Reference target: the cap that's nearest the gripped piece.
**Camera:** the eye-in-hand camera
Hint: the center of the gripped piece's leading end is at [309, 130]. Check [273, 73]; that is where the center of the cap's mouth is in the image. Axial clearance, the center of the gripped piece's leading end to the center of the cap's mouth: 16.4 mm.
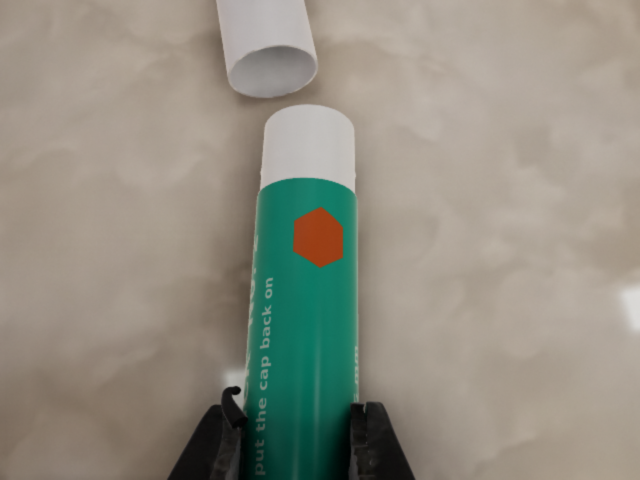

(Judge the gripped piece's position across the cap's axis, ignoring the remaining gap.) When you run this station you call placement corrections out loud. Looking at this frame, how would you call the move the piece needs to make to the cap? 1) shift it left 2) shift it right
1
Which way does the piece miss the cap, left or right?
right
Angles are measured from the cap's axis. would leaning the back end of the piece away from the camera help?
yes
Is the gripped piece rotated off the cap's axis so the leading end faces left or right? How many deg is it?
right, 11°
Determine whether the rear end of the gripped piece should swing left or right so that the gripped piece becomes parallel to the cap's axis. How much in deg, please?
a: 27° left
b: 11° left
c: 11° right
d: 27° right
c
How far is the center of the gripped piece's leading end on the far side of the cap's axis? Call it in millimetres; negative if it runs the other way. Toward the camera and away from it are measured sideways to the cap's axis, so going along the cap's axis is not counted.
-3.2
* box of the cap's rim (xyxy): [230, 46, 315, 96]
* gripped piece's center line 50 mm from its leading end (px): [301, 383]
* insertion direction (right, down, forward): [-0.18, -0.94, 0.29]
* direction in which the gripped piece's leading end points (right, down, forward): [0.02, -0.92, 0.39]
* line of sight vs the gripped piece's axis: 57°
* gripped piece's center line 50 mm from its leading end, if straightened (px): [360, 382]
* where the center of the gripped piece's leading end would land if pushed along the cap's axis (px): [295, 59]
